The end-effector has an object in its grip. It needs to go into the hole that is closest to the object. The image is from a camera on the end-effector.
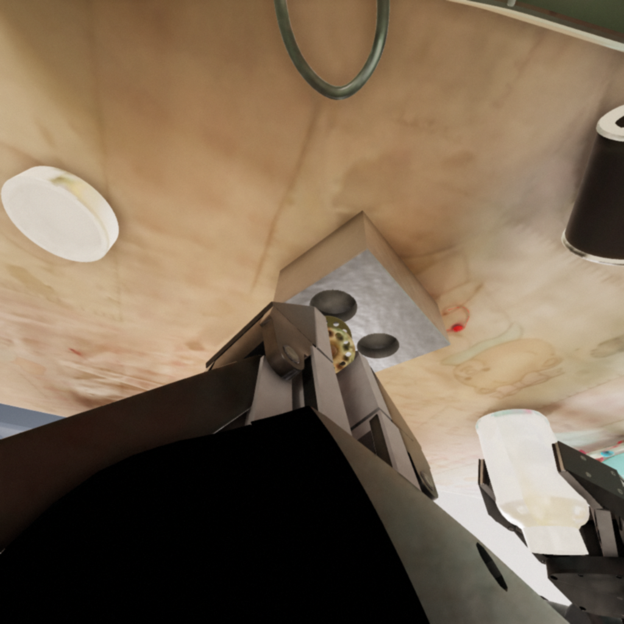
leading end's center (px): [327, 338]
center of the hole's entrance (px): [333, 307]
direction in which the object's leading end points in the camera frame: [0.05, -0.36, 0.93]
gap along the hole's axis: 18.1 mm
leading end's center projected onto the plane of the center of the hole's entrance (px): [328, 307]
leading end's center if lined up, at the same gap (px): [332, 338]
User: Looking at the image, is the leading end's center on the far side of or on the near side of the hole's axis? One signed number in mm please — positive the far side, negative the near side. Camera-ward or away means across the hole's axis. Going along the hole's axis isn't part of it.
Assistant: -0.1
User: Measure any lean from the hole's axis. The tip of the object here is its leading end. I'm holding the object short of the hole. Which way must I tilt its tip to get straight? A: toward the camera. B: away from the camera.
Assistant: A
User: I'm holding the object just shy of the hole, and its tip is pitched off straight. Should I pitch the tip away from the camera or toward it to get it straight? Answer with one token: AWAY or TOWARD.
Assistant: TOWARD
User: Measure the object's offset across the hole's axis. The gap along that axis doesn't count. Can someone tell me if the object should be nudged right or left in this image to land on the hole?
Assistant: It should be nudged right.
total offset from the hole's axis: 2.0 mm
